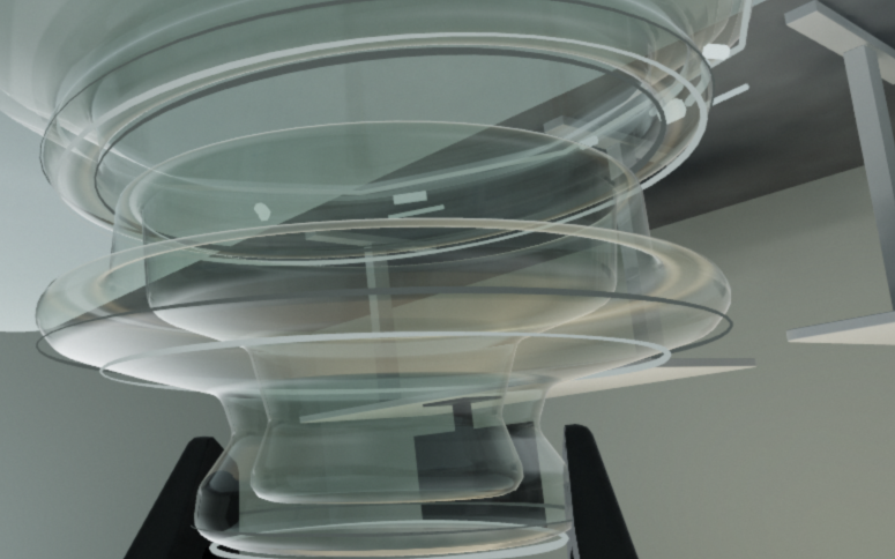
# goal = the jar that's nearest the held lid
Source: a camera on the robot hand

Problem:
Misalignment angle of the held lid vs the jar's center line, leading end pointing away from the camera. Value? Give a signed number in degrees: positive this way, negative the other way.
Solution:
-0.7

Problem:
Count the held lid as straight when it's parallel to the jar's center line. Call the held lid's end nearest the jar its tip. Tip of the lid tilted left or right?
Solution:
Right

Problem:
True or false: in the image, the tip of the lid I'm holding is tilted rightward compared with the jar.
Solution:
True

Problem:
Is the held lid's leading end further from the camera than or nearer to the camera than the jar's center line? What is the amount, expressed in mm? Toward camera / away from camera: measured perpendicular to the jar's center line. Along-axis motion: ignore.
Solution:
further, 1.9 mm

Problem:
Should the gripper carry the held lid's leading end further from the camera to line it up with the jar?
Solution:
no

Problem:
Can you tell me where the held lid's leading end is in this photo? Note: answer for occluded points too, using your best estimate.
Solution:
(378, 212)

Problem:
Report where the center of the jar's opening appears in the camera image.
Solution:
(377, 183)

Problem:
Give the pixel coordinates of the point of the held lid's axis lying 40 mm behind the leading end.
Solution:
(387, 479)

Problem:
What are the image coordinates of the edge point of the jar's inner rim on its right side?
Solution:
(650, 154)

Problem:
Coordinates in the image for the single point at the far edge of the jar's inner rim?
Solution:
(383, 249)

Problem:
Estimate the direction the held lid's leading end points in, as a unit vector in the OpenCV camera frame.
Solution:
[-0.03, -0.99, 0.14]

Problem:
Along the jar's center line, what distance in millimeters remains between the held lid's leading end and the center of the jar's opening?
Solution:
4.0 mm

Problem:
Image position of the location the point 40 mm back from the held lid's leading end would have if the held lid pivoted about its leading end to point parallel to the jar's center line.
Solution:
(405, 477)

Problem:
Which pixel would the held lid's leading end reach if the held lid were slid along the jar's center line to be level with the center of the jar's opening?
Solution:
(375, 188)

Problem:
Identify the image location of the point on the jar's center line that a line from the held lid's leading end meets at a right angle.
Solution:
(379, 209)
